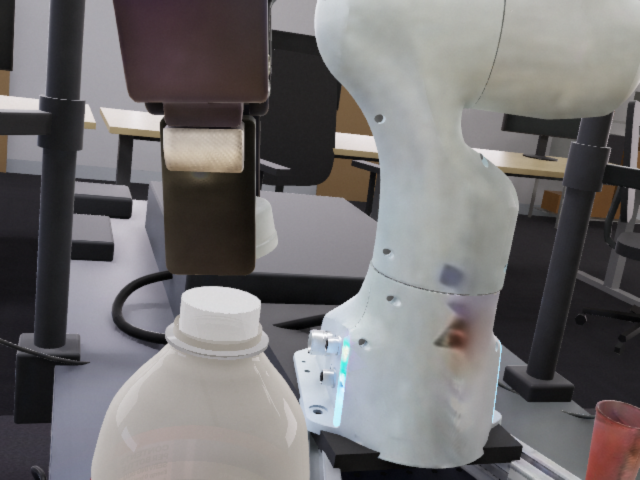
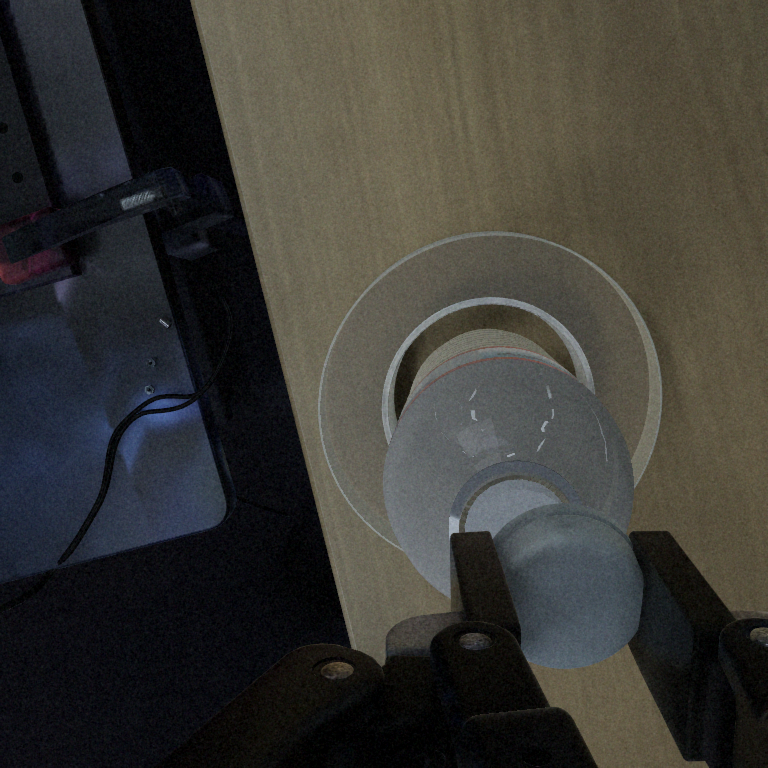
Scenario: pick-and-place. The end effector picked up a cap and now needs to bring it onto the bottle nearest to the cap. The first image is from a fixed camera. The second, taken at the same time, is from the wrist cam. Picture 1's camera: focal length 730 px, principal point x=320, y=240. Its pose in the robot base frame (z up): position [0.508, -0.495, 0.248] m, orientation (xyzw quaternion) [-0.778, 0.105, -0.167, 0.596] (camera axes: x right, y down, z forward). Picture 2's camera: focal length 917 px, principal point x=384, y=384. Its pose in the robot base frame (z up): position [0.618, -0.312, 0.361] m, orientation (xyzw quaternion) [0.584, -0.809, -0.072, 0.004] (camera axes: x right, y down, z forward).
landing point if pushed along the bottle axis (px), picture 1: x=219, y=305
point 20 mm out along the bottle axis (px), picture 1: x=229, y=229
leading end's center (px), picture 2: x=558, y=570
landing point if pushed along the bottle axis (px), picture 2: x=549, y=544
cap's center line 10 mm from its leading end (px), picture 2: x=568, y=602
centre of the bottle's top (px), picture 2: x=520, y=544
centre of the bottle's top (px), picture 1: x=221, y=298
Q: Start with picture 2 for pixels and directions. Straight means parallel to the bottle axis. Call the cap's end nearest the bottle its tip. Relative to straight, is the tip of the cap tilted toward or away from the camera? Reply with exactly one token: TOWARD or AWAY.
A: TOWARD
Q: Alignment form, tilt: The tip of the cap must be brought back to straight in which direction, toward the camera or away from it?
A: The tip must be brought back 15° away from the camera.
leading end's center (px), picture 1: x=225, y=249
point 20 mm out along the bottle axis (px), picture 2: x=528, y=577
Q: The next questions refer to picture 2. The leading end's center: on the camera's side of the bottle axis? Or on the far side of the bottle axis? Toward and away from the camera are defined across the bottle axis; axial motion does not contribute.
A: far side
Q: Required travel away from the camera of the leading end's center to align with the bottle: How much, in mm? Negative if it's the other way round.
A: -1.7
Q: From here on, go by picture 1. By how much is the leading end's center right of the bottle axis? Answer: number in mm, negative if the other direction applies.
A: -0.3
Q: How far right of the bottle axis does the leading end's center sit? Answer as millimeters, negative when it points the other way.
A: -0.3
